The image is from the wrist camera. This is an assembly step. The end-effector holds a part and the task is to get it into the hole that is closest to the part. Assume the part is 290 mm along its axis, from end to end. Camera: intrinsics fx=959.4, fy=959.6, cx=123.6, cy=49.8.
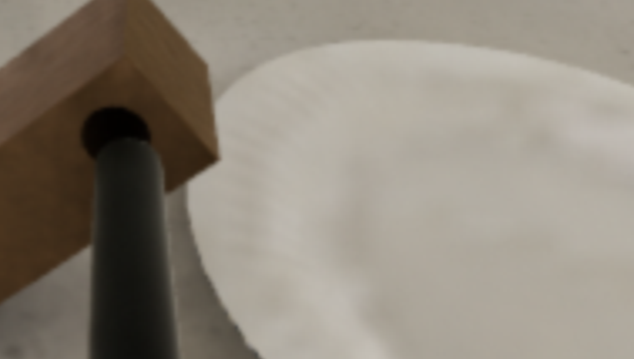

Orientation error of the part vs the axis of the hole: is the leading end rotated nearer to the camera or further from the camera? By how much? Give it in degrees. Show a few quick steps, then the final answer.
If it were straight, the part would be seen about 33° from end-on
It's seen about 27° from end-on
Its back end leans 33 - 27 = 6° nearer to the camera, so its leading end points further from the camera
So: further, 6°
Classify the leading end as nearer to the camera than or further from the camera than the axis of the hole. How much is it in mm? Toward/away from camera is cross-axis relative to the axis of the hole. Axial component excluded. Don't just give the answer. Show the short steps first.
Leading end at (128, 167), hole at (115, 137)
Gap along the axis ≈ 9.5 mm
Pushed straight in, it lands at (129, 133)
Its miss has a component of 4.1 px nearer to the camera
Scale that way ≈ 5.49 px/mm
Offset = 4.1 / 5.49 = 0.7 mm
So: nearer, 0.7 mm
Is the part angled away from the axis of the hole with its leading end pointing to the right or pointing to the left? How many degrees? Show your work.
Leading end at (128, 167)
30 mm back along its center line: (130, 283)
If it were straight, that would be at (125, 306)
The difference has a component of 3.6 px to the right
At about 8.45 px/mm, that's 3.6 / 8.45 = 0.4 mm
Its back end leans asin(0.4 / 30) = 1° that way, so its leading end points to the left
So: left, 1°
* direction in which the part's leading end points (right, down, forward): [0.00, -0.34, 0.94]
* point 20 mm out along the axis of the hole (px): (112, 213)
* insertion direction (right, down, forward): [0.02, -0.44, 0.90]
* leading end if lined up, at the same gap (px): (114, 171)
